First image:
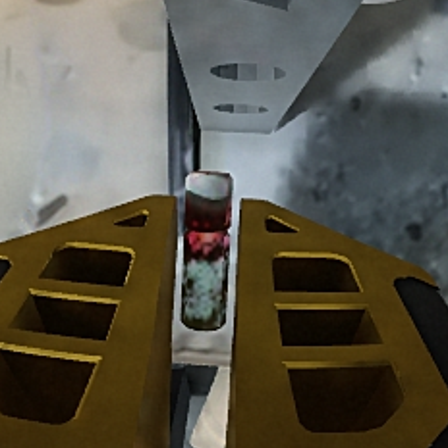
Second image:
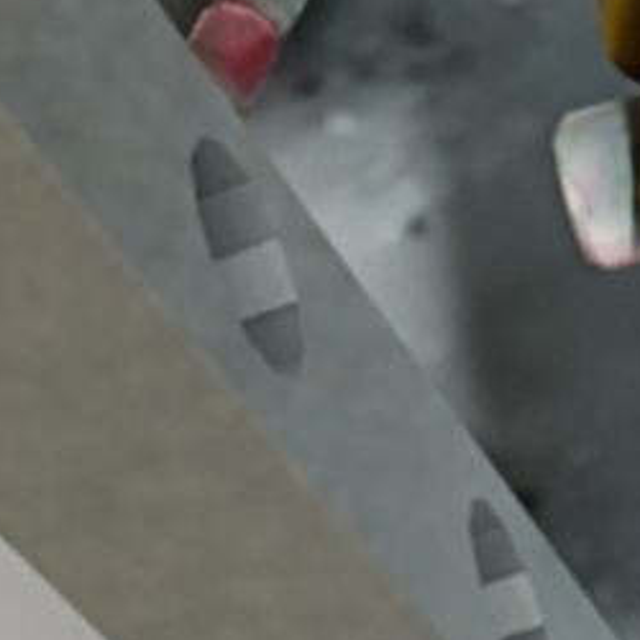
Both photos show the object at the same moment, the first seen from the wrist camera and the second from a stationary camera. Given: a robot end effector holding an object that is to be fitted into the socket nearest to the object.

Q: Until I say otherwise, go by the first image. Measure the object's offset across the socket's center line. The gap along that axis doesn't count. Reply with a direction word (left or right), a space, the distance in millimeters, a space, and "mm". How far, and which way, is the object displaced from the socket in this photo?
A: left 5.9 mm
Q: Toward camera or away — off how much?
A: 2.3 mm toward the camera.
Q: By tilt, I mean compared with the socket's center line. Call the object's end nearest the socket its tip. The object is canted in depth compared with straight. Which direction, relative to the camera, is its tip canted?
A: Toward the camera
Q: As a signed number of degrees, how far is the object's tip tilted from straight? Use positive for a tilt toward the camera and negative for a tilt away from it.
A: +7°
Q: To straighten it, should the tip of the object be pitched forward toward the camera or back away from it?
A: The tip should be pitched back away from the camera.
